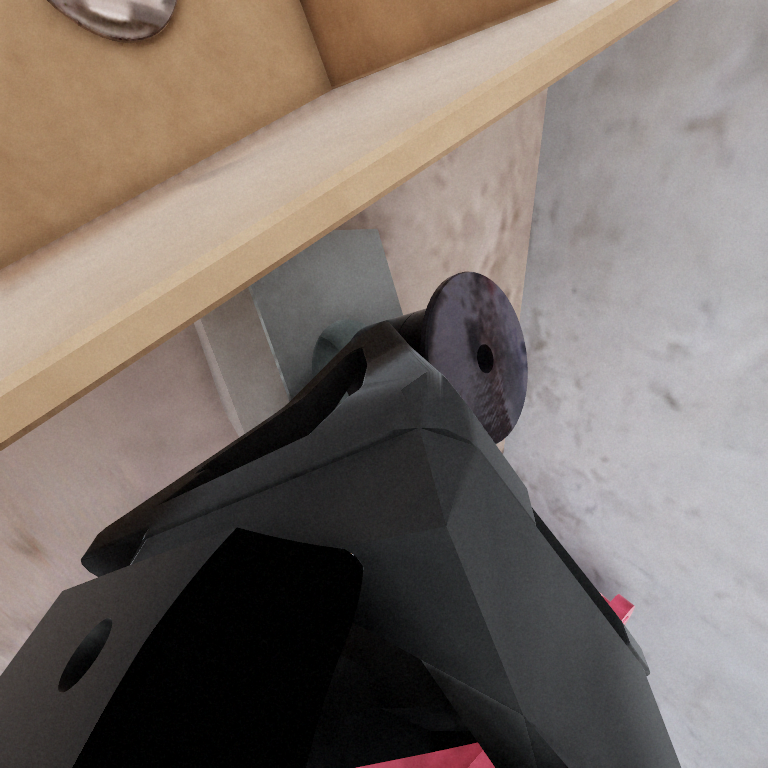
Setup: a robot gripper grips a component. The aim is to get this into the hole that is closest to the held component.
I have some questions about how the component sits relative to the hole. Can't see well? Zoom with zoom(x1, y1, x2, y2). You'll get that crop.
zoom(270, 220, 590, 540)
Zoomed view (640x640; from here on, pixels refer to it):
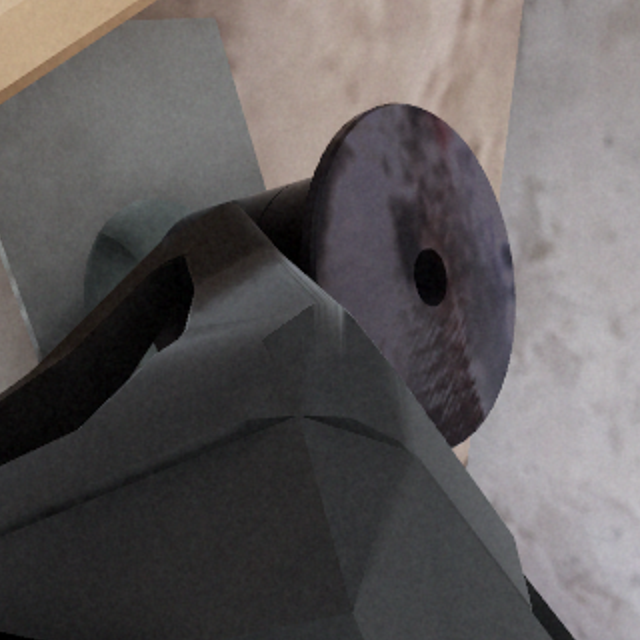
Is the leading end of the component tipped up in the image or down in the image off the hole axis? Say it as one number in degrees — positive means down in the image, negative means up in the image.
-1.6
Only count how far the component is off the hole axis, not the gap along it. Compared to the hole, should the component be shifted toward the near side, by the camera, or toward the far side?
Toward the near side, 6 mm.
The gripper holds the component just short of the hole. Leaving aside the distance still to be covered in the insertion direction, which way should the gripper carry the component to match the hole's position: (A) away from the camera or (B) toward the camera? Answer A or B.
B
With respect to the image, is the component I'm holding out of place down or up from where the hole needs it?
down
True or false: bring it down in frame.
False
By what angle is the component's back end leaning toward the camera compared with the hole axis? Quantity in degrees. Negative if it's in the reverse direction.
3.8
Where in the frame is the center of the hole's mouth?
x=171, y=301
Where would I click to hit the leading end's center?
x=221, y=306
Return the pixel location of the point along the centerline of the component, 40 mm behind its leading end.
x=408, y=280
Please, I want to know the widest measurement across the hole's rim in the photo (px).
209 px
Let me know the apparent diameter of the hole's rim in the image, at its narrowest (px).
157 px
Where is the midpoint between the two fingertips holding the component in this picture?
x=267, y=310
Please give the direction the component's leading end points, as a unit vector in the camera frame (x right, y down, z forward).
[-0.66, 0.07, 0.74]
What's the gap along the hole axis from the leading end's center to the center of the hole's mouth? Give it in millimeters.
7 mm
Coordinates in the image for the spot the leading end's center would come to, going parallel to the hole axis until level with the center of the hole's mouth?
x=196, y=311
